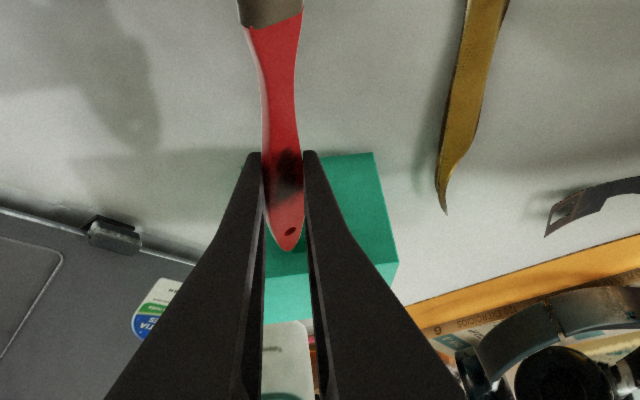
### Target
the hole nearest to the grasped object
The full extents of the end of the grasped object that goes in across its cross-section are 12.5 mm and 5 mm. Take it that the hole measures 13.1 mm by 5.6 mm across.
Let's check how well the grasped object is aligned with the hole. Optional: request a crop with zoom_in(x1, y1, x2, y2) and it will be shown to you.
zoom_in(230, 200, 350, 320)
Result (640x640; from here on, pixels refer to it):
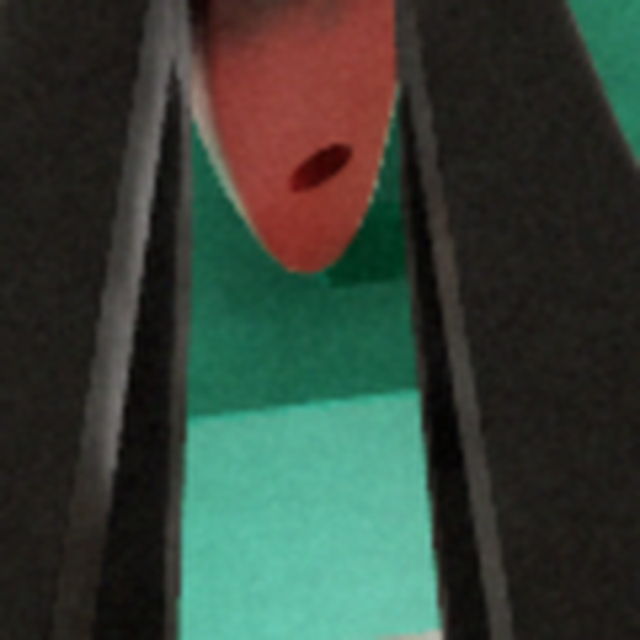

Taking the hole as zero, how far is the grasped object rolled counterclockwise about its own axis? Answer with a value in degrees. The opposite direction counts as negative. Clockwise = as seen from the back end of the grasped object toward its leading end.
+24

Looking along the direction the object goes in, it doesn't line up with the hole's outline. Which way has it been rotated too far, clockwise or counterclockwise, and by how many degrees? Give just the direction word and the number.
counterclockwise 24

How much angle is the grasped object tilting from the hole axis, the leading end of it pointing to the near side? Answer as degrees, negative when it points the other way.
0

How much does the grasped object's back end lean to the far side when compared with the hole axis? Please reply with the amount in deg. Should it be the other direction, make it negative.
0

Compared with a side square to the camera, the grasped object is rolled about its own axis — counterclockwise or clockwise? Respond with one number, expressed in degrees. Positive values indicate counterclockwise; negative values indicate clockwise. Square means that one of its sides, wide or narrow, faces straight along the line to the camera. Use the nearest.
+26
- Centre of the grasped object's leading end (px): [306, 242]
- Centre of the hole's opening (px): [415, 238]
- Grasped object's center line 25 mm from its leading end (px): [292, 48]
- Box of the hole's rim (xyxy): [310, 188, 520, 289]
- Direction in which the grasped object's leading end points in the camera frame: [-0.02, 0.51, 0.86]
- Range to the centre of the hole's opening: 17.7 cm
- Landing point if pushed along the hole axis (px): [308, 256]
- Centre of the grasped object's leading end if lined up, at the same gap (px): [414, 223]
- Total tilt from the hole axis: 1 degree
